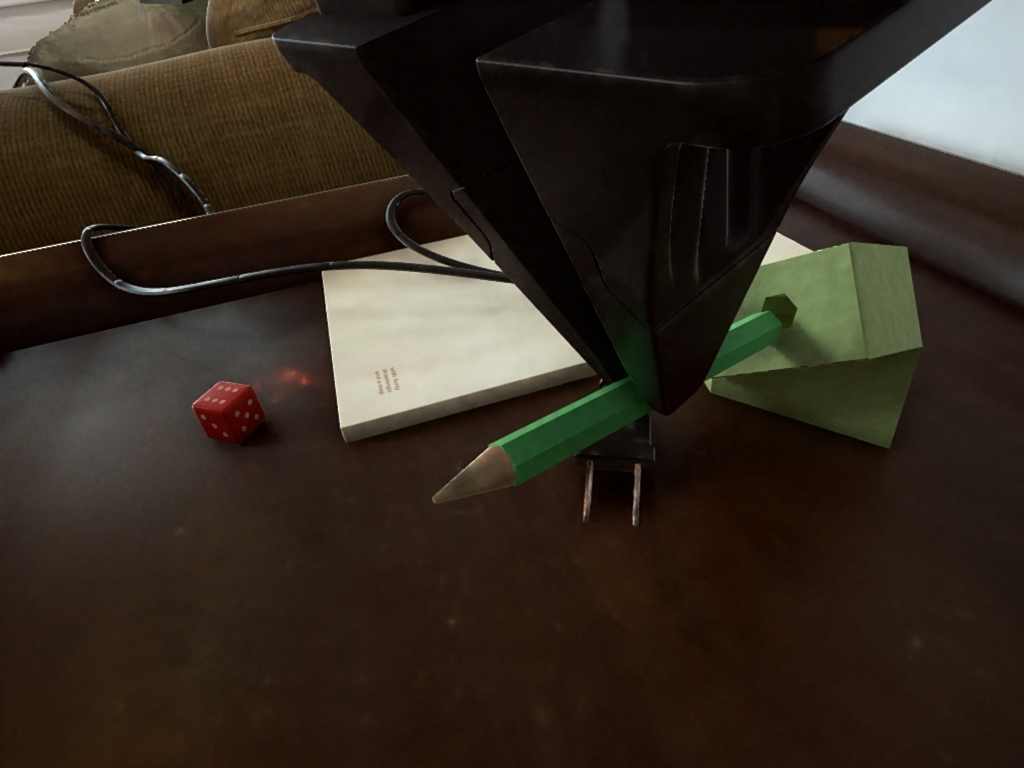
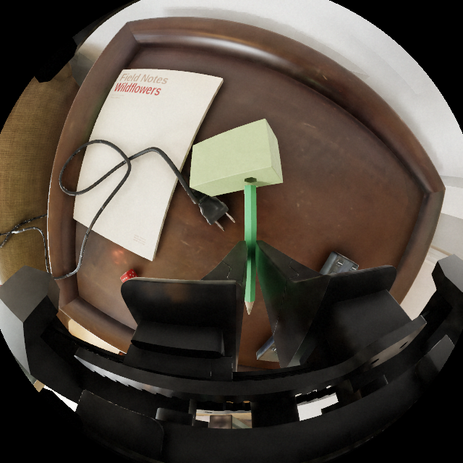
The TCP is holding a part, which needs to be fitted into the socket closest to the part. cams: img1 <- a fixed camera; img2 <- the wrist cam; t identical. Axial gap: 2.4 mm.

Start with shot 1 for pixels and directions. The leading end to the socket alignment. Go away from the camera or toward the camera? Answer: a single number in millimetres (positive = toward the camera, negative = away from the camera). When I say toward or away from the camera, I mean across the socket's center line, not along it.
1.6

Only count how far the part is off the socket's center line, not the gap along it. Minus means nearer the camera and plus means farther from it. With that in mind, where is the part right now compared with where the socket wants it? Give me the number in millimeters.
+1.6 mm

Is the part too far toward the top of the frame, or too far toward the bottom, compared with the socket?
Too far toward the bottom

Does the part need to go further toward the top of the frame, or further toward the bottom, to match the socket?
Further toward the top

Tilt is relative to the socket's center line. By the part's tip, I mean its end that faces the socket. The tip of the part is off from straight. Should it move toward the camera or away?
away

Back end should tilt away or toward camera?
toward

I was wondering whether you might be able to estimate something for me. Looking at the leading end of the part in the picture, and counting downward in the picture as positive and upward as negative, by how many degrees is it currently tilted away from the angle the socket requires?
-13°

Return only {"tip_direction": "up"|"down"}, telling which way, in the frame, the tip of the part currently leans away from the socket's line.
{"tip_direction": "up"}
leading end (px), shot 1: [766, 326]
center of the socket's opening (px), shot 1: [778, 312]
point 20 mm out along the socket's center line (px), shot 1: [731, 316]
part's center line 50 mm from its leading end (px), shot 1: [613, 407]
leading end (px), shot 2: [250, 185]
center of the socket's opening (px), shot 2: [250, 180]
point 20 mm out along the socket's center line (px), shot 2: [252, 212]
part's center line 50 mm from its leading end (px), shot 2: [250, 265]
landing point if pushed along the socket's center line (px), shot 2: [249, 182]
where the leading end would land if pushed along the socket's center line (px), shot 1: [772, 325]
